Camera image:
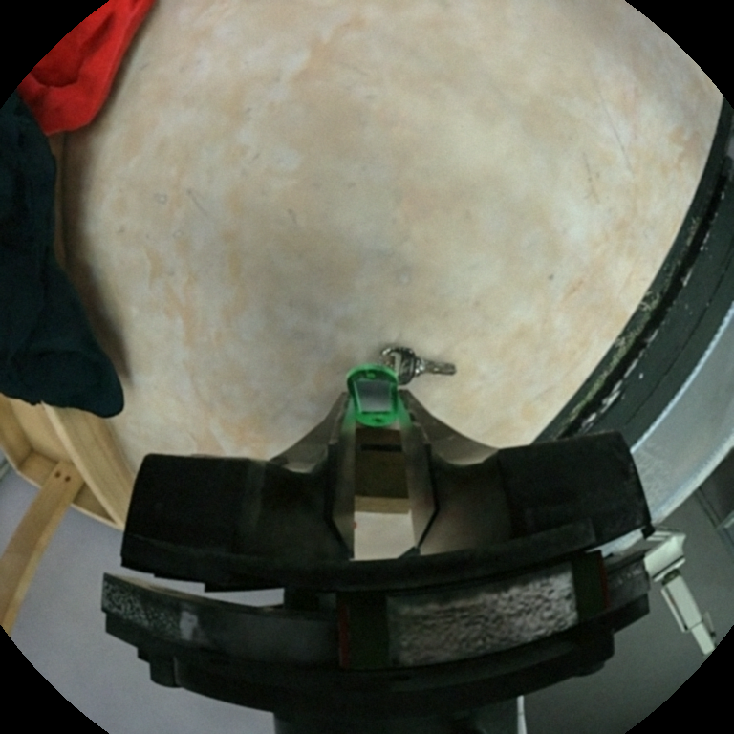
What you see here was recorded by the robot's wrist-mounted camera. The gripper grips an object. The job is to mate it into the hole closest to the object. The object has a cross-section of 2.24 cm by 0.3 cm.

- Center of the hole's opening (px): (381, 447)
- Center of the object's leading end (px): (377, 424)
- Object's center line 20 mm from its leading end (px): (375, 404)
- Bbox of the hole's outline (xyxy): [359, 443, 403, 452]
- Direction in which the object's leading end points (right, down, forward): [0.10, 0.63, 0.77]
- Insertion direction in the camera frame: [0.07, 0.64, 0.77]
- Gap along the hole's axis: 11.7 mm
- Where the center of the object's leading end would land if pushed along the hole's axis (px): (378, 434)
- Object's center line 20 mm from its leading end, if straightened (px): (376, 404)
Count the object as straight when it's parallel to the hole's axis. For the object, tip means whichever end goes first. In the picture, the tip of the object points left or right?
right
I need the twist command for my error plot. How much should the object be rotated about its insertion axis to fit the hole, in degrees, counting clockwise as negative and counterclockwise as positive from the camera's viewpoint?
-2°
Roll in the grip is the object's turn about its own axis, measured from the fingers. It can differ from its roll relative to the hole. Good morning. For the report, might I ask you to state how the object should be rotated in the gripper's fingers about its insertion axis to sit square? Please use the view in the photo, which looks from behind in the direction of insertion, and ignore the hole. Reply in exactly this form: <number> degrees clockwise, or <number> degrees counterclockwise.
5 degrees counterclockwise
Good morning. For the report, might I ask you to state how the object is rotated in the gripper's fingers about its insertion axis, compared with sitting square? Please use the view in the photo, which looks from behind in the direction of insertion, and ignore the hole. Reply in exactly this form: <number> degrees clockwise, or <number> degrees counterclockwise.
5 degrees clockwise
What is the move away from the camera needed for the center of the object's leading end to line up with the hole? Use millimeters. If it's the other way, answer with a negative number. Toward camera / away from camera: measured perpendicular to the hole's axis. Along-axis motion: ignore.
-8.7
